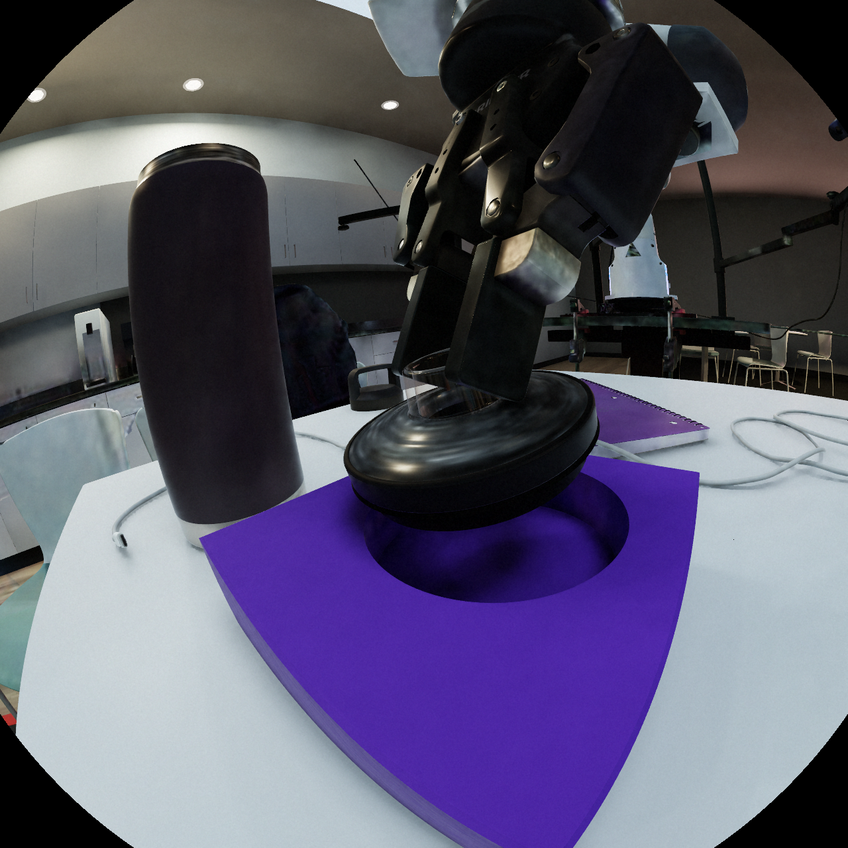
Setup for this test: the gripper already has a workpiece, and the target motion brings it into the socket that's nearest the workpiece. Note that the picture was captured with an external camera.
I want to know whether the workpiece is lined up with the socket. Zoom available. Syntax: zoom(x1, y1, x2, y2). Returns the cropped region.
zoom(150, 290, 630, 770)
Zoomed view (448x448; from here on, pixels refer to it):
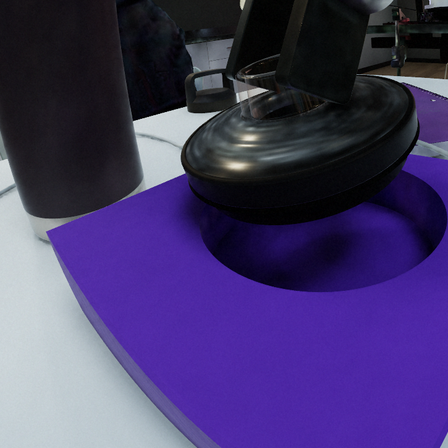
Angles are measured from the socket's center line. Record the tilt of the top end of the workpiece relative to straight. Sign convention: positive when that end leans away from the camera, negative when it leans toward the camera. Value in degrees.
-7°
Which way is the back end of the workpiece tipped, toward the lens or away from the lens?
Toward the lens
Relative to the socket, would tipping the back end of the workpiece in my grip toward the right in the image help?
Yes
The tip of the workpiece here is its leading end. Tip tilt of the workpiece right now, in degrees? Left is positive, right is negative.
-10°
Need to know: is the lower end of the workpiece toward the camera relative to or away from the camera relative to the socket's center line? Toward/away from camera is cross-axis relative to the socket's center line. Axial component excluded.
away
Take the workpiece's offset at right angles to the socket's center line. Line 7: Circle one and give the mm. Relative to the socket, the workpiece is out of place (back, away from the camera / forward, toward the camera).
Back, away from the camera, 7.6 mm
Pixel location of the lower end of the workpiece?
[304, 156]
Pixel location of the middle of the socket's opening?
[323, 204]
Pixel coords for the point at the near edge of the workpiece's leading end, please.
[306, 222]
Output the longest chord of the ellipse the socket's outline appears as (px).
247 px
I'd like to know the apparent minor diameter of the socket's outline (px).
133 px
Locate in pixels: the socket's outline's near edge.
[328, 292]
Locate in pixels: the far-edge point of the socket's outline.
[319, 159]
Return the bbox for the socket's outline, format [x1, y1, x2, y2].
[199, 158, 447, 292]
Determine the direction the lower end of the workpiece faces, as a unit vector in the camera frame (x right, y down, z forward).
[0.29, 0.90, 0.34]
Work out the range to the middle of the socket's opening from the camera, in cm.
11.2 cm
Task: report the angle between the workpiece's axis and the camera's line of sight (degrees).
63°
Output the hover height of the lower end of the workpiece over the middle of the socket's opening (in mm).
14.6 mm
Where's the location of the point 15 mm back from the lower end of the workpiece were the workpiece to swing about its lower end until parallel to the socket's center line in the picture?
[302, 113]
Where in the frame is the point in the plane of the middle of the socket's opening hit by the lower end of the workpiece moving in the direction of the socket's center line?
[306, 194]
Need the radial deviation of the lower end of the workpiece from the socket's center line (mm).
9.4 mm
